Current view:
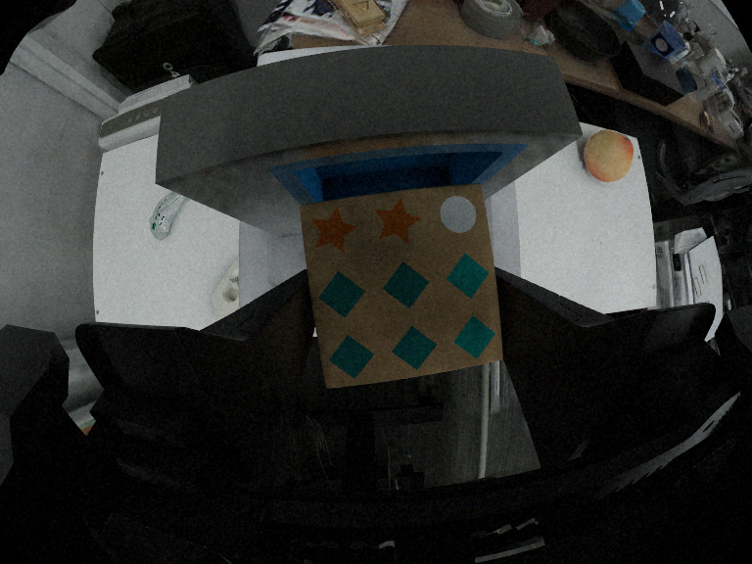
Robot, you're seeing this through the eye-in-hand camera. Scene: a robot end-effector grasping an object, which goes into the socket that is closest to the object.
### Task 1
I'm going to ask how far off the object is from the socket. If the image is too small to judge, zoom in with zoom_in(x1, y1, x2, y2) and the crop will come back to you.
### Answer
zoom_in(100, 40, 550, 490)
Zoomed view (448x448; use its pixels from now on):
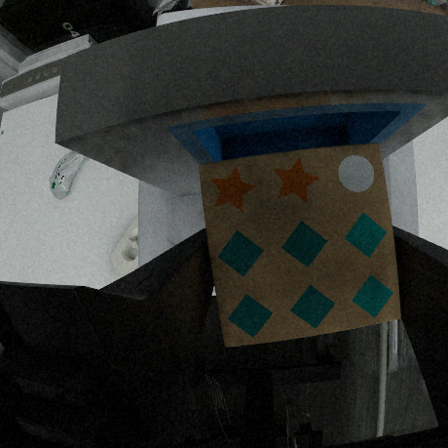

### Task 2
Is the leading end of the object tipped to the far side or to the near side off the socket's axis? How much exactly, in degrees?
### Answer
0°

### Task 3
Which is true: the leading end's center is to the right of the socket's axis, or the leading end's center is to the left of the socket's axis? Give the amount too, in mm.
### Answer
4.0 mm left

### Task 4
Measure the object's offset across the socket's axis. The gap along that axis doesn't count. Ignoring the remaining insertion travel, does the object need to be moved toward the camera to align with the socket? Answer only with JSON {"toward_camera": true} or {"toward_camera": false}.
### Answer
{"toward_camera": true}

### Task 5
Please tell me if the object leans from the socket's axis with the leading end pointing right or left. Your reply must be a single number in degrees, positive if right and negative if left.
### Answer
0

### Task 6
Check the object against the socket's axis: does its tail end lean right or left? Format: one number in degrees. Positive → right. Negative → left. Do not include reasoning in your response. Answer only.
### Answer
0

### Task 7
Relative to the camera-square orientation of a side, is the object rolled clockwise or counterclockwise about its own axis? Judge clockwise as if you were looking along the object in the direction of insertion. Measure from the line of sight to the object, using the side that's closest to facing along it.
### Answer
Clockwise

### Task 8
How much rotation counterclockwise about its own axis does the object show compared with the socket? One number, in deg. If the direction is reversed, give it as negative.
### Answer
0

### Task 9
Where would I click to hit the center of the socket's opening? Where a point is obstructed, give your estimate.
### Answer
[293, 146]

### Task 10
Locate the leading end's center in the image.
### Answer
[286, 168]

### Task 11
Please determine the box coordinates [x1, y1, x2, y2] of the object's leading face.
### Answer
[197, 140, 380, 189]

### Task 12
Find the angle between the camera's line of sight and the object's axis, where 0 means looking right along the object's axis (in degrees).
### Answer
78

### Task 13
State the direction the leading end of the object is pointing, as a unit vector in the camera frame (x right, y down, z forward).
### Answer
[-0.13, -0.99, -0.02]

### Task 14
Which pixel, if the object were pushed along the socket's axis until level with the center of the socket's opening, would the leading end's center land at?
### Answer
[284, 156]
